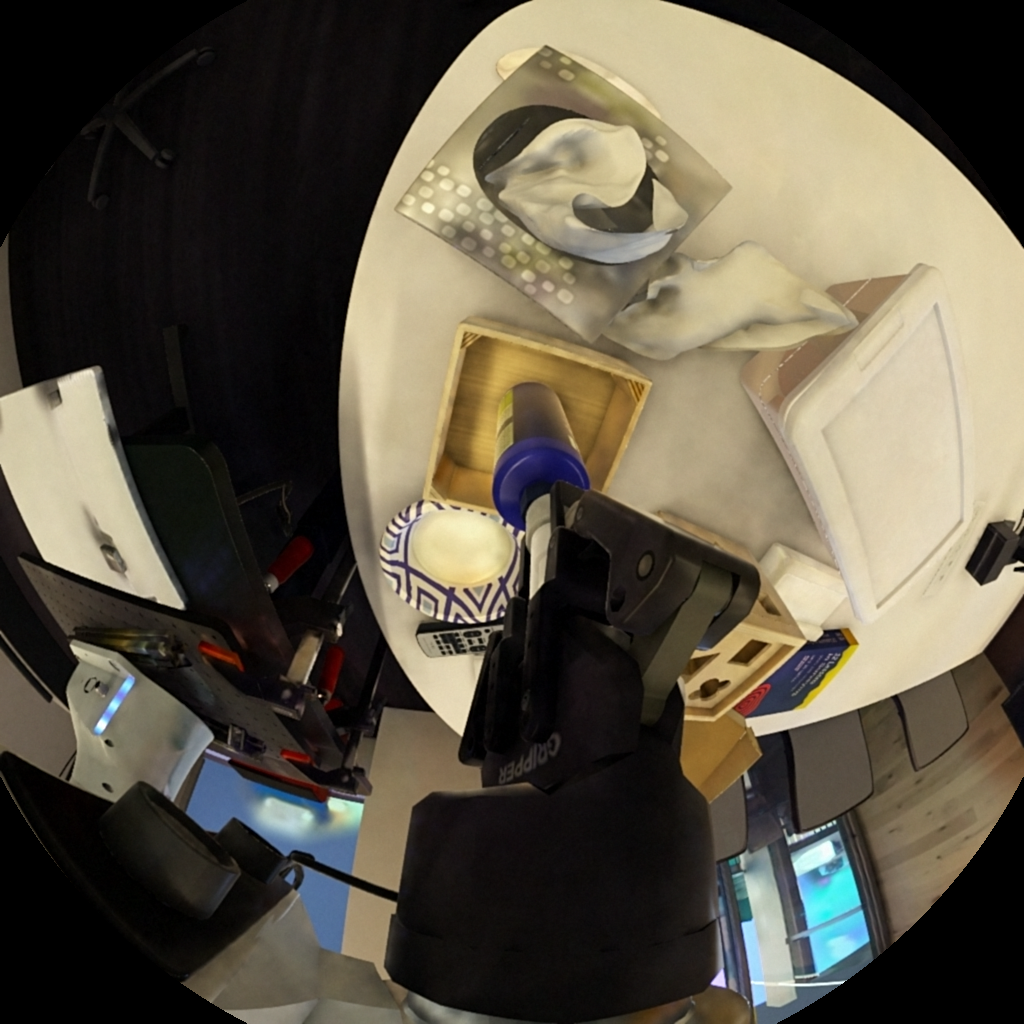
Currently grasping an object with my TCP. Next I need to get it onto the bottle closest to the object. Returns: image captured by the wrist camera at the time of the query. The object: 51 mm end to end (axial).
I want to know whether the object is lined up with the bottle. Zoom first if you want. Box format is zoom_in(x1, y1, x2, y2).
zoom_in(480, 440, 610, 570)
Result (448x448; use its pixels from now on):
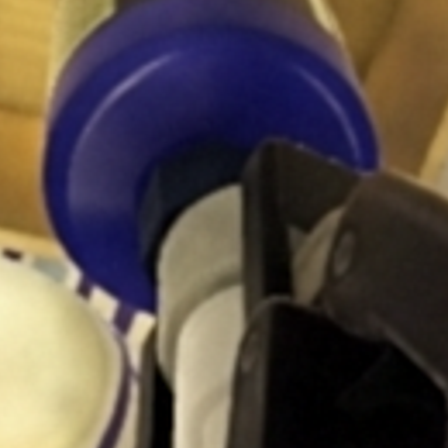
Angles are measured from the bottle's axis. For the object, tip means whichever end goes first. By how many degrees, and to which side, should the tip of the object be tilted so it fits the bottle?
4.3° to the left
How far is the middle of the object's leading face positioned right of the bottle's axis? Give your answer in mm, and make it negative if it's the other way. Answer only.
5
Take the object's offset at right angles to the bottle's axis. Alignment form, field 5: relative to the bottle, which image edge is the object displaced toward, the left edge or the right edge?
Right edge
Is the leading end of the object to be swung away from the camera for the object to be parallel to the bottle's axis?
yes
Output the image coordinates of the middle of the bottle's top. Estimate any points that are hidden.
(223, 259)
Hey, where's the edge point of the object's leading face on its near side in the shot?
(250, 182)
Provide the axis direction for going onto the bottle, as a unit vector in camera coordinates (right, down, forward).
[0.00, -0.54, 0.84]
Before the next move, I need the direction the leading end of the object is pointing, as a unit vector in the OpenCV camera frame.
[0.06, -0.59, 0.80]
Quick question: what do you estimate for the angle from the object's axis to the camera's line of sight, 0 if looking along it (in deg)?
37.2°
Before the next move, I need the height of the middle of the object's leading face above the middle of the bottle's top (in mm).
3 mm
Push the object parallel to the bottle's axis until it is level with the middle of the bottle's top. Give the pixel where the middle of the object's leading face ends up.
(261, 254)
